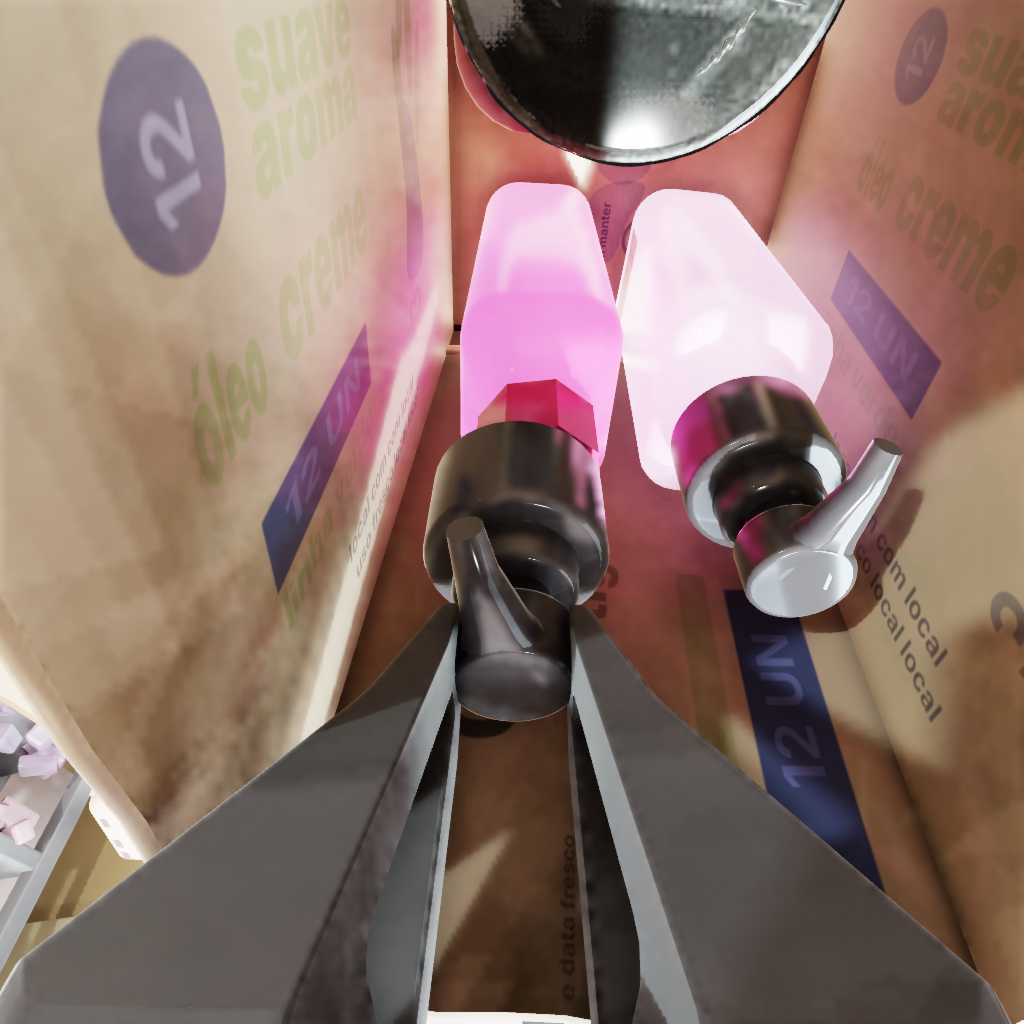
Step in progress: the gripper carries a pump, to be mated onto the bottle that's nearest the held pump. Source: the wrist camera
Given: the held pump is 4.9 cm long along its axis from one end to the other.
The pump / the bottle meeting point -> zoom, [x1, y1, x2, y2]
[210, 250, 740, 780]
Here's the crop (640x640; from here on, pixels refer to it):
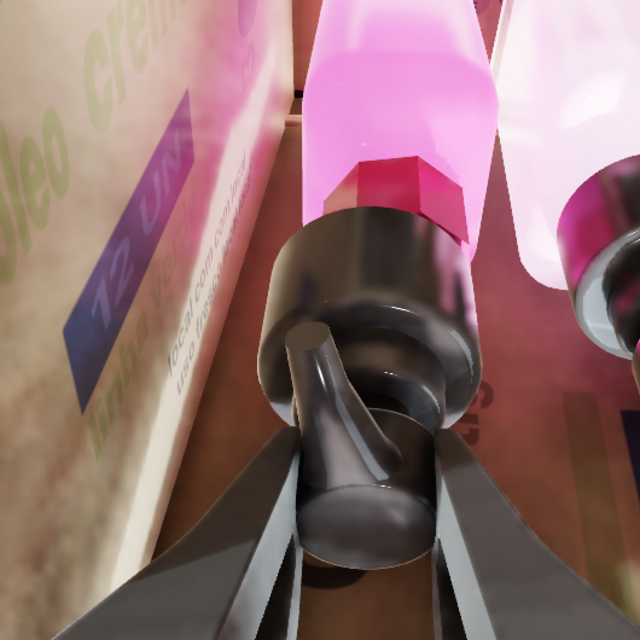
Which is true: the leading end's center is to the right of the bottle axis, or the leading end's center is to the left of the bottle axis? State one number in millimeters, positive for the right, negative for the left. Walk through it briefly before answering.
Leading end at (371, 290), bottle at (396, 276)
Gap along the axis ≈ 8.6 mm
Pushed straight on, it lands at (372, 260)
Its miss has a component of 24.0 px to the left
Scale that way ≈ 5.41 px/mm
Offset = 24.0 / 5.41 = 4.4 mm
Answer: -4.4
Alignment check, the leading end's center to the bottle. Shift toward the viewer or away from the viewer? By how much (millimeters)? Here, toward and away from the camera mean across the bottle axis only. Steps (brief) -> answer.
Leading end at (371, 290), bottle at (396, 276)
Gap along the axis ≈ 8.6 mm
Pushed straight on, it lands at (372, 260)
Its miss has a component of 15.8 px toward the viewer
Scale that way ≈ 4.28 px/mm
Offset = 15.8 / 4.28 = 3.7 mm
Answer: 3.7 mm away
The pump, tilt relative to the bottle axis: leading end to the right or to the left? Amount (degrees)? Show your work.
Leading end at (371, 290)
30 mm back along its center line: (368, 419)
If it were straight, that would be at (367, 418)
The difference has a component of 0.9 px to the right
At about 6.75 px/mm, that's 0.9 / 6.75 = 0.1 mm
Its rear end leans asin(0.1 / 30) = 0° that way
Answer: 0°
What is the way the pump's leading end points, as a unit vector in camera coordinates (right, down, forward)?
[0.02, -0.66, 0.75]
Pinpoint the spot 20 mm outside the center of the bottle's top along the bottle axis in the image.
(396, 350)
